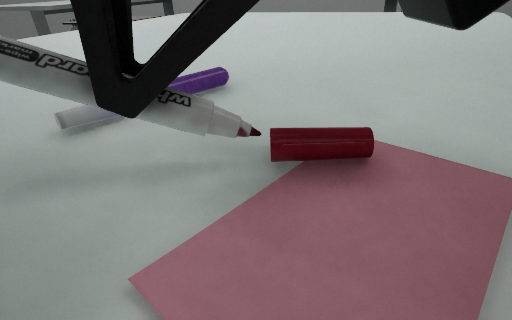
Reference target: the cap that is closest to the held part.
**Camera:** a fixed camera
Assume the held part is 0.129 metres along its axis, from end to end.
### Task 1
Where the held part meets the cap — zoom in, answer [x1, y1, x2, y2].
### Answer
[200, 80, 300, 180]
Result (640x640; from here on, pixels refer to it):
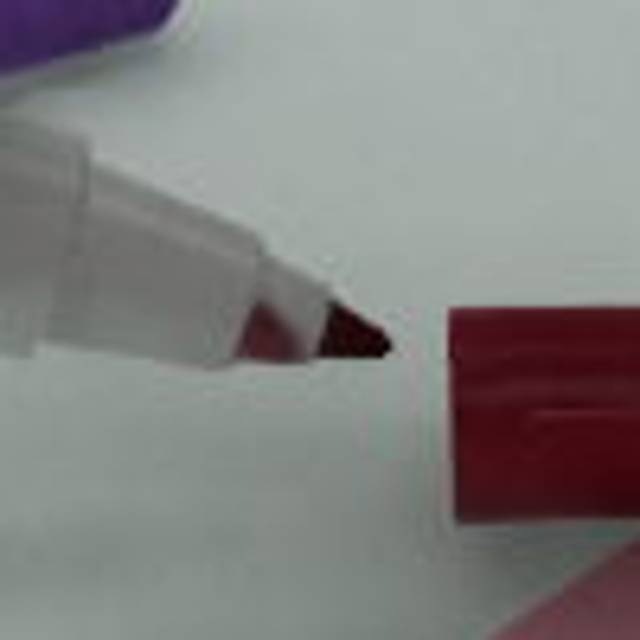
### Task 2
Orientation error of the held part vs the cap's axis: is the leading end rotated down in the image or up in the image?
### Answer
Down
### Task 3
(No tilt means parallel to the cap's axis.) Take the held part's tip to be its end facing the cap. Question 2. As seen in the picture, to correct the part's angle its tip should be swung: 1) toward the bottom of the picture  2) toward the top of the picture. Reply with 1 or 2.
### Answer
2
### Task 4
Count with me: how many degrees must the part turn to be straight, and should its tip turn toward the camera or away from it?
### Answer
18 degrees, toward the camera.
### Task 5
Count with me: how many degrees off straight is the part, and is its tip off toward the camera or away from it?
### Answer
18 degrees, away from the camera.
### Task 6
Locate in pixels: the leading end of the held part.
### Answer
(395, 349)
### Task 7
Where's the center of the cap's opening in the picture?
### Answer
(451, 417)
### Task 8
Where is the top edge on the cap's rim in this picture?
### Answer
(449, 319)
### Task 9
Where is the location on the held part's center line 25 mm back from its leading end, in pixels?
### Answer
(59, 250)
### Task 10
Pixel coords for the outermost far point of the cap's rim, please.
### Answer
(452, 416)
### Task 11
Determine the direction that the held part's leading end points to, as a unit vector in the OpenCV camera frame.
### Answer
[0.93, 0.25, 0.27]
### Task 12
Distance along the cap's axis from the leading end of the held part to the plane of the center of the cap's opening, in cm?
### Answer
0.39 cm
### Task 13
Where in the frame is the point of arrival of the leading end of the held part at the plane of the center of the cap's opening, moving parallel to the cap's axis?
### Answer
(450, 348)
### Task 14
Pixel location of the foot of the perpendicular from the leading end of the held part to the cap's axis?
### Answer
(395, 419)
